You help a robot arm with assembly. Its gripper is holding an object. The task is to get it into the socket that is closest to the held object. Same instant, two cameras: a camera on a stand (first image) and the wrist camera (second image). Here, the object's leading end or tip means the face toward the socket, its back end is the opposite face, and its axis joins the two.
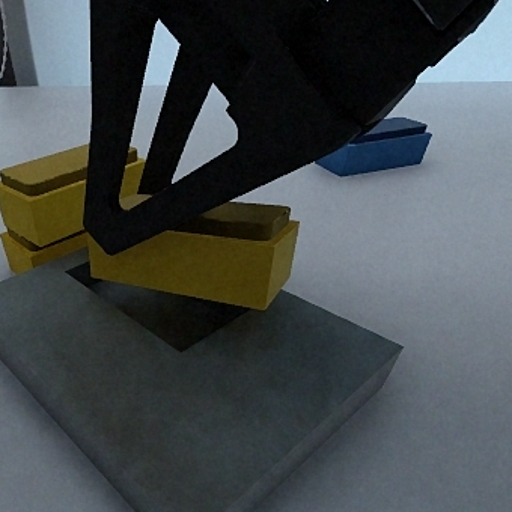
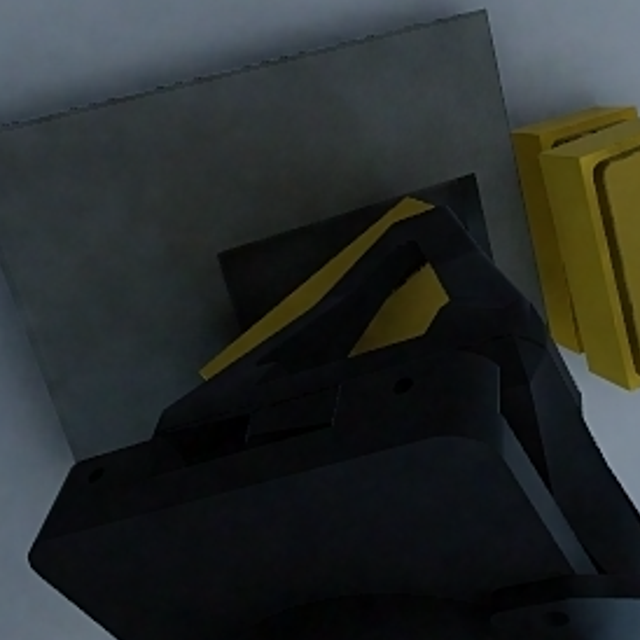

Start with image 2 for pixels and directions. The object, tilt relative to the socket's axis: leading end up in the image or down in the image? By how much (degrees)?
6° up
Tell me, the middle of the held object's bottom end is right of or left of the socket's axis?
left
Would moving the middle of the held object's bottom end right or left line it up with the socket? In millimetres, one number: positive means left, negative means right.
-10.1
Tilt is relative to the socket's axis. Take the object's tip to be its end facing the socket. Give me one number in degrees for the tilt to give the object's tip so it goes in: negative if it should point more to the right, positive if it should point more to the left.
-9°
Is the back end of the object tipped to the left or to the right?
right
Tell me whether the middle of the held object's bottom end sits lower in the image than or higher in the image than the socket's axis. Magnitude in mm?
9.5 mm lower
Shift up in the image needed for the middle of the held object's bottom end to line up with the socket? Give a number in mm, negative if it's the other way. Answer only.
9.5
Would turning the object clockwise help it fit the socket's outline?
Yes.
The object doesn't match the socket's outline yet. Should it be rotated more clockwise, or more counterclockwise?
It should be rotated more clockwise.
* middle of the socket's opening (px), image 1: (152, 287)
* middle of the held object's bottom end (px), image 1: (188, 277)
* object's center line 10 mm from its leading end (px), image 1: (189, 249)
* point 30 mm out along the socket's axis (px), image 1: (150, 208)
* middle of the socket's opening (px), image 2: (370, 280)
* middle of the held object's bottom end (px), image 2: (340, 327)
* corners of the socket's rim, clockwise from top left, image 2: (216, 253), (474, 172), (502, 303), (260, 394)
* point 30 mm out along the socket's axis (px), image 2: (417, 305)
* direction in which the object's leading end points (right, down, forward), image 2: [-0.53, -0.26, 0.81]
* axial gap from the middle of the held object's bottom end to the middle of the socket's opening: 6.6 mm
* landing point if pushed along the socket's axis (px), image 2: (332, 321)
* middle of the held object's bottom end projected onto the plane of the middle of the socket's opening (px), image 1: (188, 293)
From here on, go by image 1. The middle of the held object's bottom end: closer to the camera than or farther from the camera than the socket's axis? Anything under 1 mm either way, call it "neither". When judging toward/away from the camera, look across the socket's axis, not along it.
closer
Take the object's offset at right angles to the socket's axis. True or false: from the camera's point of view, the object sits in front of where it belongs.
True
